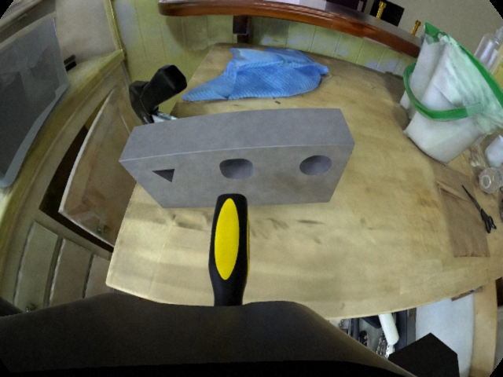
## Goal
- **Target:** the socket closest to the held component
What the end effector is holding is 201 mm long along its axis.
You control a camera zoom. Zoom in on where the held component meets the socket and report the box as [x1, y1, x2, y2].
[130, 120, 370, 360]
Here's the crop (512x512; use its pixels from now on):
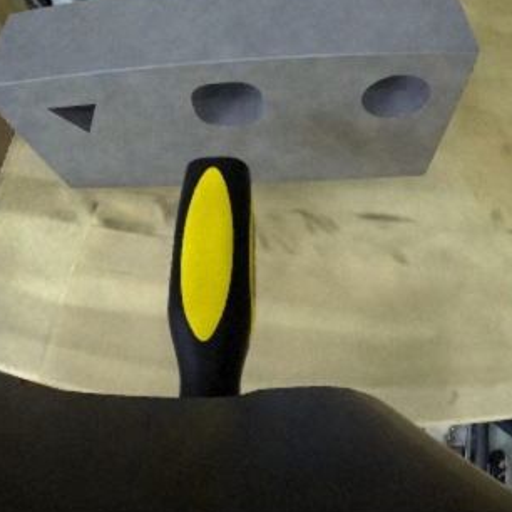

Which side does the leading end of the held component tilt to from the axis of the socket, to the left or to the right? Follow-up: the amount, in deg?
0 degrees

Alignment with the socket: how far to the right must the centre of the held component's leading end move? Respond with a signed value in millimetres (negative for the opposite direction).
2

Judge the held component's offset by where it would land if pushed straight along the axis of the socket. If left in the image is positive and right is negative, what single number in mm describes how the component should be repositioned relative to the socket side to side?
-2 mm

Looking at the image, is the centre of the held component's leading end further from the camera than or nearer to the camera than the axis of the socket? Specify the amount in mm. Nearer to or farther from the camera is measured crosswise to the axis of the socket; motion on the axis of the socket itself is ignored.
3 mm nearer
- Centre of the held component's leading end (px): [219, 166]
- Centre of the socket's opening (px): [228, 105]
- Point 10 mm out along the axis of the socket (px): [227, 126]
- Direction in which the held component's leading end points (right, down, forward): [0.01, -0.86, 0.52]
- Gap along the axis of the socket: 29 mm
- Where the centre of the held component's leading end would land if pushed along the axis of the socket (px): [223, 100]
